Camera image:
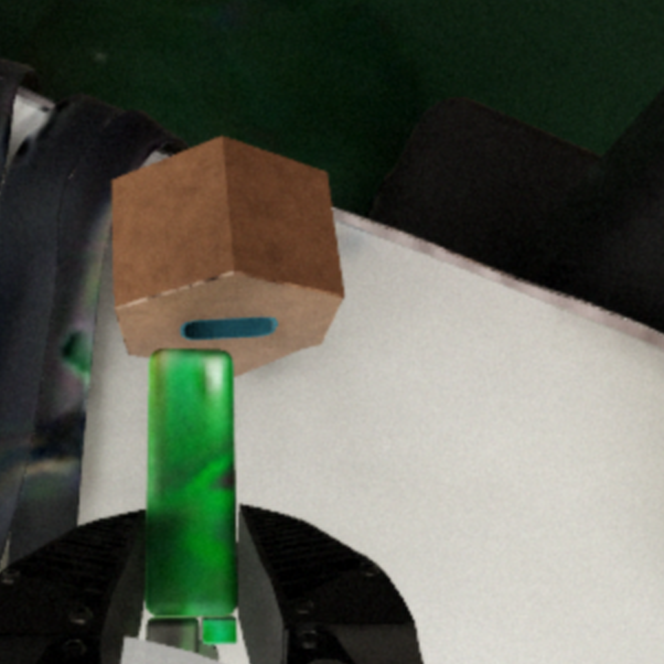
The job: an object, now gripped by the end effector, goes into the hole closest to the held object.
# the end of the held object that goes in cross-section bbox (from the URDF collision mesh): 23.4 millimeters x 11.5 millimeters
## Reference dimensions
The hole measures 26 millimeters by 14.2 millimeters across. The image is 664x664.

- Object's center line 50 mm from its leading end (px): (188, 539)
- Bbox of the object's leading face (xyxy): [152, 345, 229, 356]
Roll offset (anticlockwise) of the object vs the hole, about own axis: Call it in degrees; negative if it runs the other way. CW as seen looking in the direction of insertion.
-2
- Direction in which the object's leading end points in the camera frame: [0.00, -0.96, 0.28]
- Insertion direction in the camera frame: [-0.08, -0.94, 0.34]
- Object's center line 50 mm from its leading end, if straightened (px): (202, 538)
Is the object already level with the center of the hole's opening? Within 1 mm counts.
No
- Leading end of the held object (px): (191, 351)
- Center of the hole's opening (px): (228, 328)
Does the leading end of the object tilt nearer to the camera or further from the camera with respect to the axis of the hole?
Nearer
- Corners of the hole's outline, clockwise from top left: (183, 321), (275, 316), (270, 335), (184, 340)
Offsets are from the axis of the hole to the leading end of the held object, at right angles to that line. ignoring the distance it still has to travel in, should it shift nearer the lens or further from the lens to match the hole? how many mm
further from the lens, 9.2 mm
